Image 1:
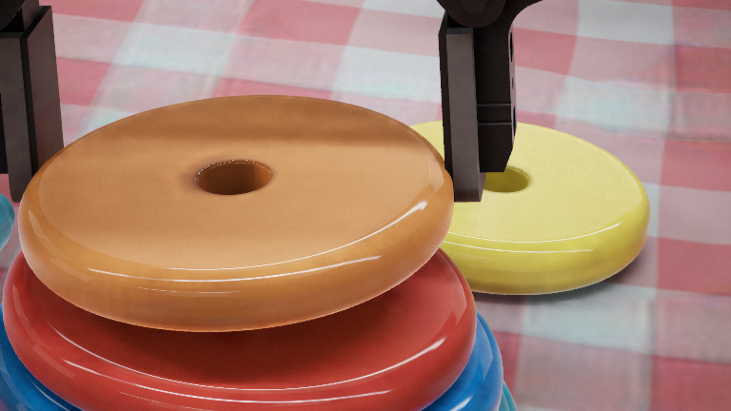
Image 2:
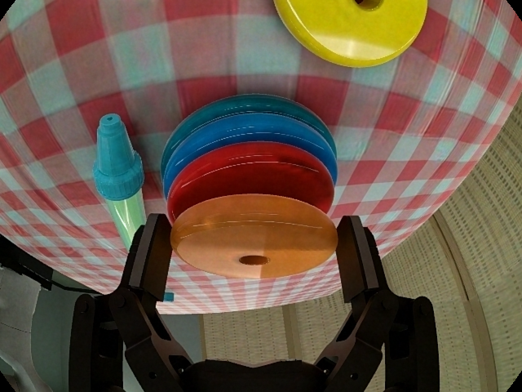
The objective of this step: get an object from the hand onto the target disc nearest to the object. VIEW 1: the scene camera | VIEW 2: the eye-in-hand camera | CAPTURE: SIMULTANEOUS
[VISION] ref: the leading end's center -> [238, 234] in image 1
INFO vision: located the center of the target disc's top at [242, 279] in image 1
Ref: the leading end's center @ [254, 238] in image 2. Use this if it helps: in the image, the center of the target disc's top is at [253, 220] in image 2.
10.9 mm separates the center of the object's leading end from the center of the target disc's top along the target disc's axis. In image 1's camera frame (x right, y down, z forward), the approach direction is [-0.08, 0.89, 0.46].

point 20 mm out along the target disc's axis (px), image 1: [247, 192]
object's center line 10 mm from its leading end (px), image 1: [235, 190]
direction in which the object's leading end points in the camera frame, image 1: [0.06, 0.89, 0.45]
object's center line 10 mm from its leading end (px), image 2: [254, 255]
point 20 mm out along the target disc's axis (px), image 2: [258, 252]
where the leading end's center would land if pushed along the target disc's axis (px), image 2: [251, 221]
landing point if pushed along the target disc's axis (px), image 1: [236, 280]
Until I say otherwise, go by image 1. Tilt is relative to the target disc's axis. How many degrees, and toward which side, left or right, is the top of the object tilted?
8 degrees, left
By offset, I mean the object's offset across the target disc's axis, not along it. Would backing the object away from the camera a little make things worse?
No
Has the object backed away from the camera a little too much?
No
